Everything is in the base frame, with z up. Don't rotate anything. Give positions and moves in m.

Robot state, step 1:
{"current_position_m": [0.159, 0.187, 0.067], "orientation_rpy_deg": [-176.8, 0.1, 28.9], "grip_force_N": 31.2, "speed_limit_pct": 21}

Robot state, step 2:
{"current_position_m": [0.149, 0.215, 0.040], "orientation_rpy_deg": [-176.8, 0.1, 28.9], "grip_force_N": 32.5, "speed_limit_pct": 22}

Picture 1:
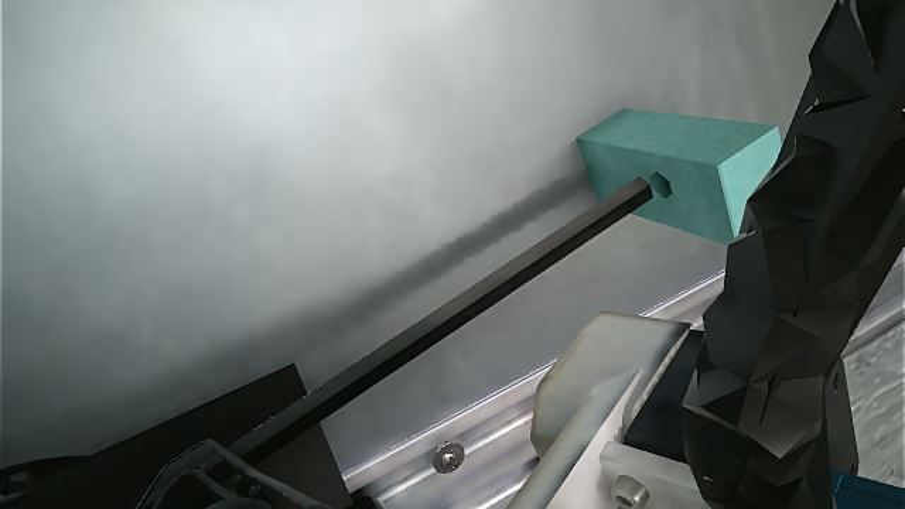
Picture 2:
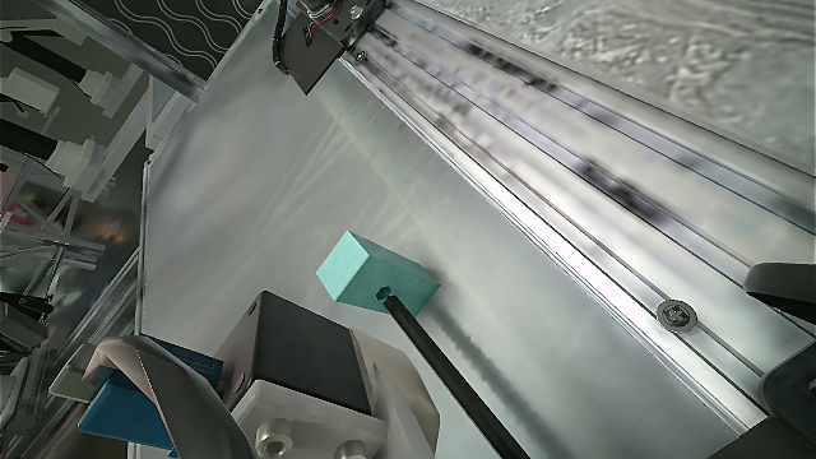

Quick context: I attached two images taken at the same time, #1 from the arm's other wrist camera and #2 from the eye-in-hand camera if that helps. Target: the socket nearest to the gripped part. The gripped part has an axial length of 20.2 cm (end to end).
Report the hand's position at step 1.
[0.159, 0.187, 0.067]
